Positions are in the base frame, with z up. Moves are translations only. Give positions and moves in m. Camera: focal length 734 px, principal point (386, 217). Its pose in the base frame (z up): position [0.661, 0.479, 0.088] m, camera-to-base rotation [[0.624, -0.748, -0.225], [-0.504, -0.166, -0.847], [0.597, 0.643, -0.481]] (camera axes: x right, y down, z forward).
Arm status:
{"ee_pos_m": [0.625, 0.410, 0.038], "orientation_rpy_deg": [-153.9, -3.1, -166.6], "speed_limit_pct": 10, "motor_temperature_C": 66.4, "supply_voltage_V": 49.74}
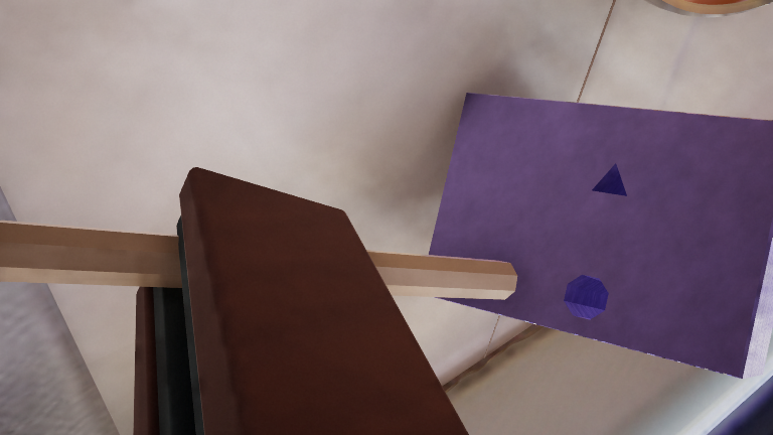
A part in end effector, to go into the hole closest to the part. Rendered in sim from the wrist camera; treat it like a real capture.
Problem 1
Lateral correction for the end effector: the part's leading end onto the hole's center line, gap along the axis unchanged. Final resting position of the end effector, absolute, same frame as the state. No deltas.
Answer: [0.629, 0.410, 0.043]
